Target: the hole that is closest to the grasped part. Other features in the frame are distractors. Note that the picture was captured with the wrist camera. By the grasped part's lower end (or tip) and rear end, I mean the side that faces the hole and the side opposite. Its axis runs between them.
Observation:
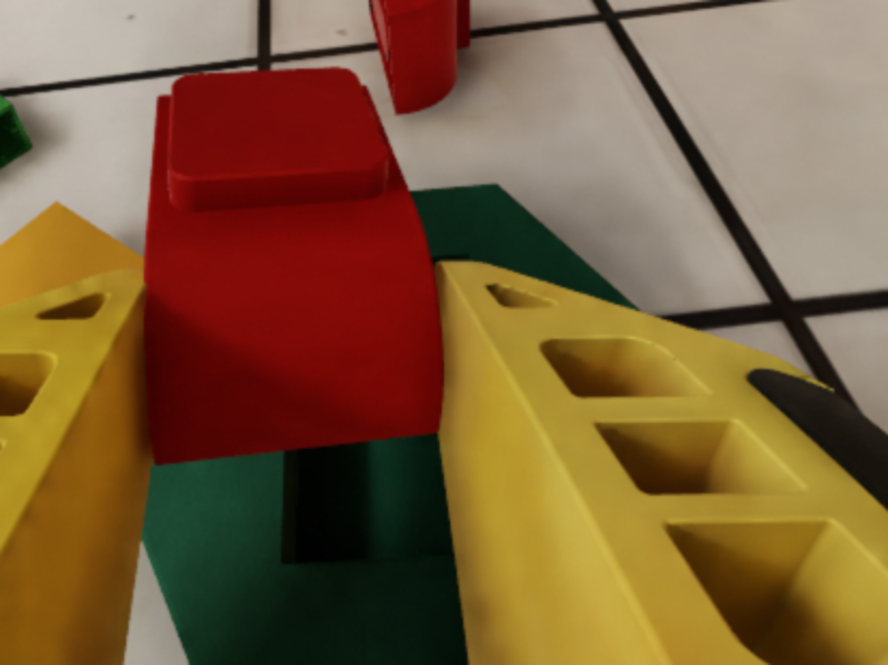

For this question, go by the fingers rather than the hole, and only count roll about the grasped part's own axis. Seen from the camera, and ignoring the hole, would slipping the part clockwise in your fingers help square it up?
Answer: Yes

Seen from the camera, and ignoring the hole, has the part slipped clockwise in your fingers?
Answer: No

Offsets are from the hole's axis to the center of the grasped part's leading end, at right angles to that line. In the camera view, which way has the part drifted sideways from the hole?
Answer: To the left

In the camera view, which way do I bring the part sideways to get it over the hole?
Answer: To the right

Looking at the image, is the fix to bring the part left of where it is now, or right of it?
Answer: The fix is to bring it right.

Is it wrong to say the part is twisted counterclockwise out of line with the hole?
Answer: No

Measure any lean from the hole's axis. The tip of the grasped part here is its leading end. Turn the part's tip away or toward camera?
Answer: away

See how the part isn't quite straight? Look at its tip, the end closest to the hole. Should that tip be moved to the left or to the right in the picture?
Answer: Right

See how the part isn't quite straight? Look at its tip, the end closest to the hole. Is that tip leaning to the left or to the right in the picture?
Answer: Left

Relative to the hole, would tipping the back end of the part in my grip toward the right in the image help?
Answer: No
